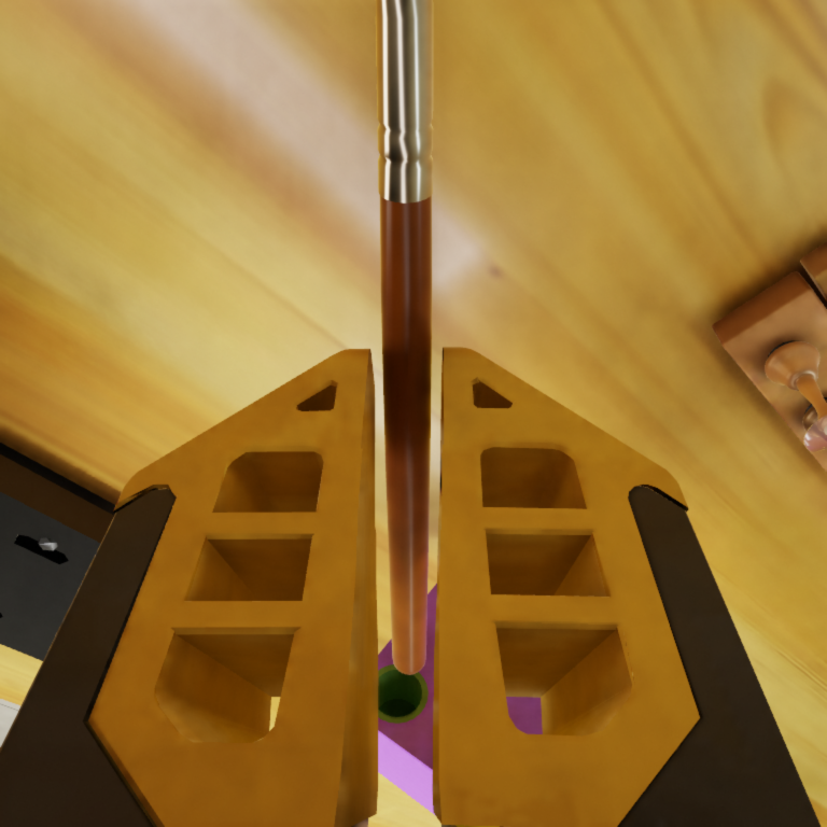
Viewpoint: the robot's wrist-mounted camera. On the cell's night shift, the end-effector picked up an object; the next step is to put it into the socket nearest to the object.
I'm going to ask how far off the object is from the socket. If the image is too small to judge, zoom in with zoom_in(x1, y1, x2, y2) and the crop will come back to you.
zoom_in(310, 620, 490, 800)
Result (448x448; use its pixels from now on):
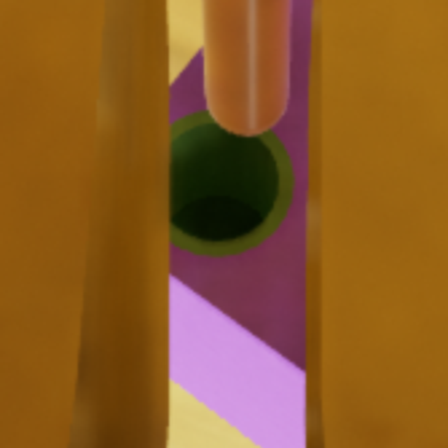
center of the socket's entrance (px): (217,180)
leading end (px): (247,107)
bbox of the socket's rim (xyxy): [154, 122, 279, 241]
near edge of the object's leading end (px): (247,143)
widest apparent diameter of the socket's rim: 125 px
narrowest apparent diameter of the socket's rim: 118 px
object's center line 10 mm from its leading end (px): (246,46)
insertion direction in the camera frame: [-0.02, 0.76, 0.65]
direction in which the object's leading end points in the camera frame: [0.00, 0.75, 0.67]
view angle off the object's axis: 29°
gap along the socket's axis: 16 mm
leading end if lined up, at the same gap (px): (217,89)
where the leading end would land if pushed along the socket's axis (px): (245,197)
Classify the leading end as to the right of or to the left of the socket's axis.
right
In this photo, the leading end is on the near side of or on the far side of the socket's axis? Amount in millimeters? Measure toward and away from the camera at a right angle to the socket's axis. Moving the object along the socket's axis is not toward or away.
near side, 2 mm
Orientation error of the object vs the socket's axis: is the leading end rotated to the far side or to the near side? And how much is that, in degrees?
far side, 1°
